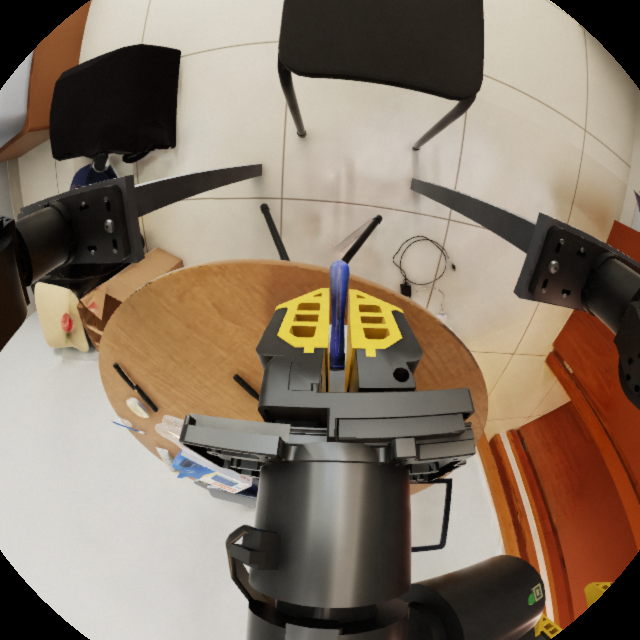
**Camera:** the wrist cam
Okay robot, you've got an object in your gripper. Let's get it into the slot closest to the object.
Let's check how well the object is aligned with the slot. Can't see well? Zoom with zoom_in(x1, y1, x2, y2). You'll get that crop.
zoom_in(290, 300, 390, 400)
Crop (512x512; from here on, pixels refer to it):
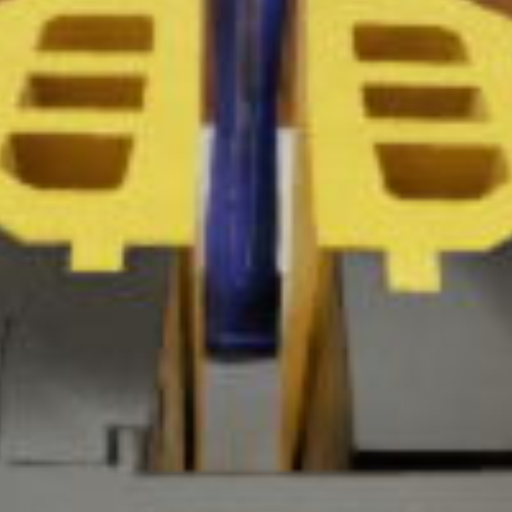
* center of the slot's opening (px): (233, 349)
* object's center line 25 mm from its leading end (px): (243, 209)
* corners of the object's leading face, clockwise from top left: (197, 339), (278, 342), (278, 357), (195, 354)
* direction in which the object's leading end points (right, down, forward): [0.01, 0.81, 0.58]
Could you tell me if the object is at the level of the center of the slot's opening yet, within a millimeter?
yes
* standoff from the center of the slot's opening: 0.1 mm
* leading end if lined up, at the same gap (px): (233, 348)
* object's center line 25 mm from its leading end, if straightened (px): (244, 205)
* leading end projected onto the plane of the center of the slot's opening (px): (237, 349)
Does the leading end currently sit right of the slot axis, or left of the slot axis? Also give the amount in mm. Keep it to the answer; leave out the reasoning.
0.5 mm right
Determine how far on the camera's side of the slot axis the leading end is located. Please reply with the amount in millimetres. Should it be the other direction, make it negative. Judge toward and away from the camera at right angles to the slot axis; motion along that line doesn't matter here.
-0.1
